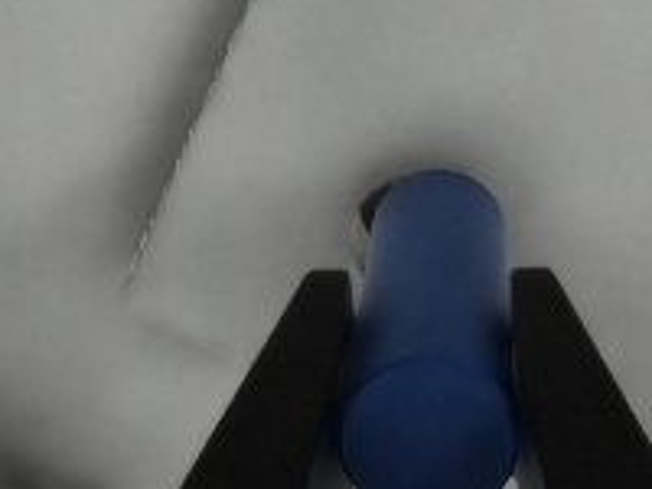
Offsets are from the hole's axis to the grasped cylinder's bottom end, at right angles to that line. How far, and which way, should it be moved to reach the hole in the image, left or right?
2.5 mm left
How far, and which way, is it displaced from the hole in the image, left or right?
2.5 mm right
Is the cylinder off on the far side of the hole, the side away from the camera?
No
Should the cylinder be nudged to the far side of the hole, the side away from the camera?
Yes
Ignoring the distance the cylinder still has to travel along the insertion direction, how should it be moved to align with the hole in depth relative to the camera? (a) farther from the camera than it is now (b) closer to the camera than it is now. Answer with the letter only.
a
